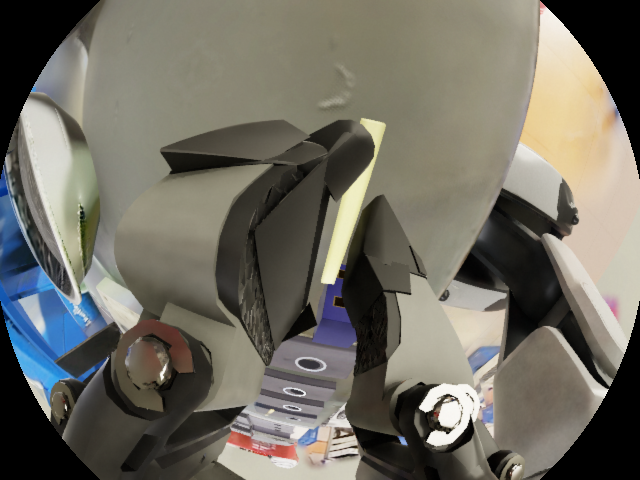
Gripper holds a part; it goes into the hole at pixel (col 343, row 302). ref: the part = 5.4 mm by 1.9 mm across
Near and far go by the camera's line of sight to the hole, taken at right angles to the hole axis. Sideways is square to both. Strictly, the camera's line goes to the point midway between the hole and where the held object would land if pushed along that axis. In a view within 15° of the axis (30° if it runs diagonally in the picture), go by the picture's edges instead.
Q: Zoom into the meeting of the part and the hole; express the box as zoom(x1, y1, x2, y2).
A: zoom(260, 220, 370, 330)
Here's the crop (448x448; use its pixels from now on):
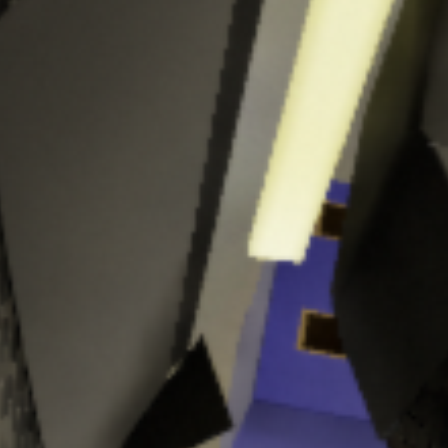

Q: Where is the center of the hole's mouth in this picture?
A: (341, 337)

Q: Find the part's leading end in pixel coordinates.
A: (275, 251)

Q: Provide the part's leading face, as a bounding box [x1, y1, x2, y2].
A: [248, 240, 301, 261]

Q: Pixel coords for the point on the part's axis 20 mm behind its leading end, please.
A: (311, 133)

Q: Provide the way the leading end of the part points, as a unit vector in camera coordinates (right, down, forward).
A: [-0.13, 0.65, 0.75]

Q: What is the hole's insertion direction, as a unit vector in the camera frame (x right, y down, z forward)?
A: [-0.13, 0.63, 0.76]

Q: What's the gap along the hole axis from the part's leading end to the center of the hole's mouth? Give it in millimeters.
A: 2 mm

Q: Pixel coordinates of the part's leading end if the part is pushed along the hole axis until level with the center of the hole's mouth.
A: (271, 262)

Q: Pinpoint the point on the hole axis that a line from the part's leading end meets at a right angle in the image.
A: (346, 327)

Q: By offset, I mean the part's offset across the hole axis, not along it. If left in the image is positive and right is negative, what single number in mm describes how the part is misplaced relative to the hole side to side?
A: +10 mm

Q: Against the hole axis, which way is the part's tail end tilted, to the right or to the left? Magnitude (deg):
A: 0.5° left

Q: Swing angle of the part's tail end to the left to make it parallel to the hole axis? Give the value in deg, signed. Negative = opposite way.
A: -0.5

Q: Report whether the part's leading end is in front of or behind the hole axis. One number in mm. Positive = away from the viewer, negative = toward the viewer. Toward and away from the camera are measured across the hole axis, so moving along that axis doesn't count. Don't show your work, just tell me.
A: 5

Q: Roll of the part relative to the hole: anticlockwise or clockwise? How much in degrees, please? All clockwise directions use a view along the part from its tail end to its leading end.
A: 5.9° anticlockwise
